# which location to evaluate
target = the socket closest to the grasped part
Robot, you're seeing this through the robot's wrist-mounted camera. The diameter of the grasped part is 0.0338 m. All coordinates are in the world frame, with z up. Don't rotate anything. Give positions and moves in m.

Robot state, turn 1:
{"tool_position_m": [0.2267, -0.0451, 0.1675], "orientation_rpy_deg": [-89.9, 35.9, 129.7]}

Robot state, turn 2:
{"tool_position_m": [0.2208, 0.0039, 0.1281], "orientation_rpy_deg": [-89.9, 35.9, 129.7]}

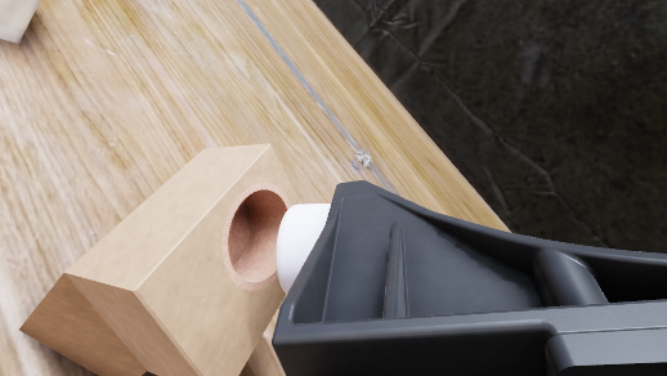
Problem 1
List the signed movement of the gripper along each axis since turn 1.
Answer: [-0.0059, 0.0490, -0.0394]
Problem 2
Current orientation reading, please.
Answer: [-89.9, 35.9, 129.7]
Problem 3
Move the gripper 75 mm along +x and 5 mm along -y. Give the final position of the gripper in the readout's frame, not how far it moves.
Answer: [0.2958, -0.0011, 0.1281]
